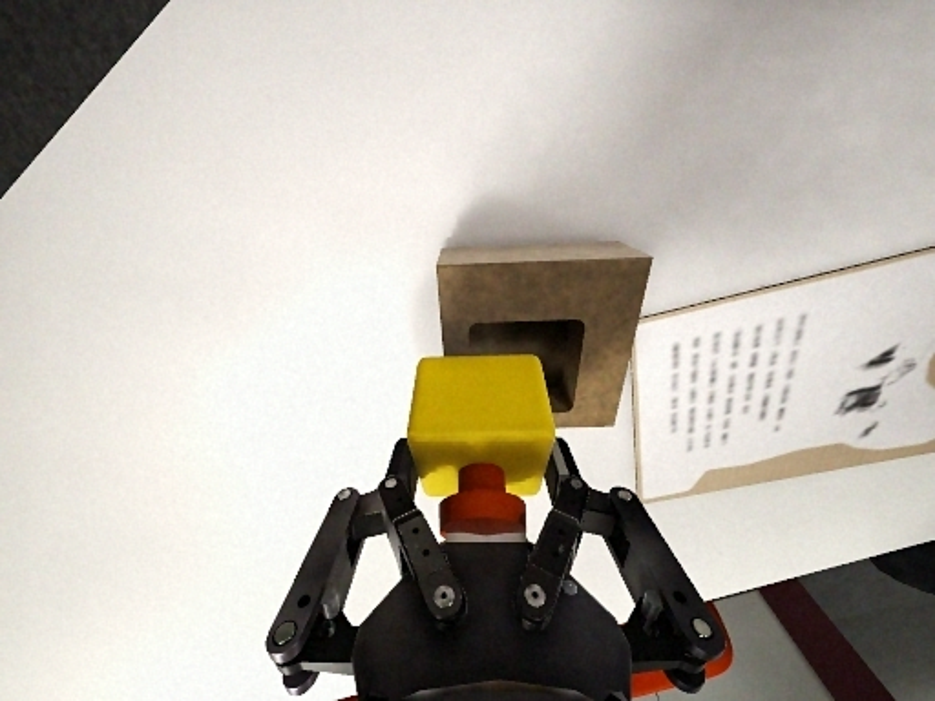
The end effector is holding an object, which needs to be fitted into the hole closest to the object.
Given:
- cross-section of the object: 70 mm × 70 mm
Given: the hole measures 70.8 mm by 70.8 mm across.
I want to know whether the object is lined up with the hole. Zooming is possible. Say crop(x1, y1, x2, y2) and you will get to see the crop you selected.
crop(340, 260, 730, 650)
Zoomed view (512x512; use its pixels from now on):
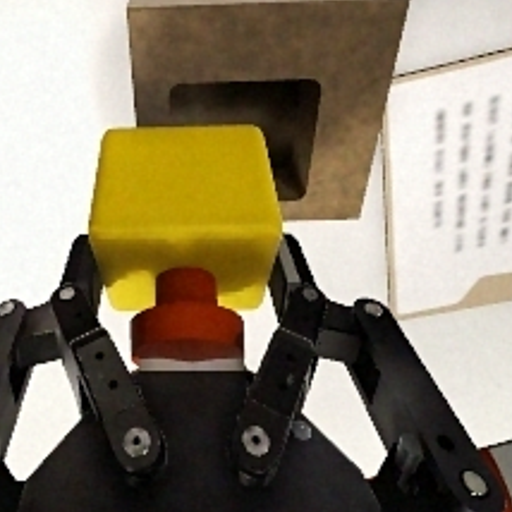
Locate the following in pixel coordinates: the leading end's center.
[182, 171]
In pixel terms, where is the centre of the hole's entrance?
[241, 146]
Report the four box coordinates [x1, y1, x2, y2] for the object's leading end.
[106, 122, 257, 210]
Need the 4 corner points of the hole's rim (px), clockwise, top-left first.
[168, 83], [323, 78], [305, 200], [172, 204]
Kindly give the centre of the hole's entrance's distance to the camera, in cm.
21.7 cm
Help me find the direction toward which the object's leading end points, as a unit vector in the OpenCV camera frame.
[0.00, -0.70, 0.71]
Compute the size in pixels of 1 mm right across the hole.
2.0
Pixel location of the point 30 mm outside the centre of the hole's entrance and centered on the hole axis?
[252, 183]
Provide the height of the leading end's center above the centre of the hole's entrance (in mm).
9.2 mm
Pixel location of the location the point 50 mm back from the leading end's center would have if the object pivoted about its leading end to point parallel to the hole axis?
[187, 247]
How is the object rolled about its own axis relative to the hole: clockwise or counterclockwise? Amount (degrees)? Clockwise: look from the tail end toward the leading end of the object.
0°
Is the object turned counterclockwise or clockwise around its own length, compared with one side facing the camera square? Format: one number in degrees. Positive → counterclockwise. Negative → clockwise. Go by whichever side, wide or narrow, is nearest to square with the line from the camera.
0
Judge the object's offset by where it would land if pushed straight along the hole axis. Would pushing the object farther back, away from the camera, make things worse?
Yes
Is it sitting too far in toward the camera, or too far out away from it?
Too far out away from it
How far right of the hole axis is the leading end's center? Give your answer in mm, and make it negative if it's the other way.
-30.7
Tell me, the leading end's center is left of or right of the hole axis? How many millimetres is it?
Left, 30.7 mm
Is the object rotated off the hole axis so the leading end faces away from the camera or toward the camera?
Toward
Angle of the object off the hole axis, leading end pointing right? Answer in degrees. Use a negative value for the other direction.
3
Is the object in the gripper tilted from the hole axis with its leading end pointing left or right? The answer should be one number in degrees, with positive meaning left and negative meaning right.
-3
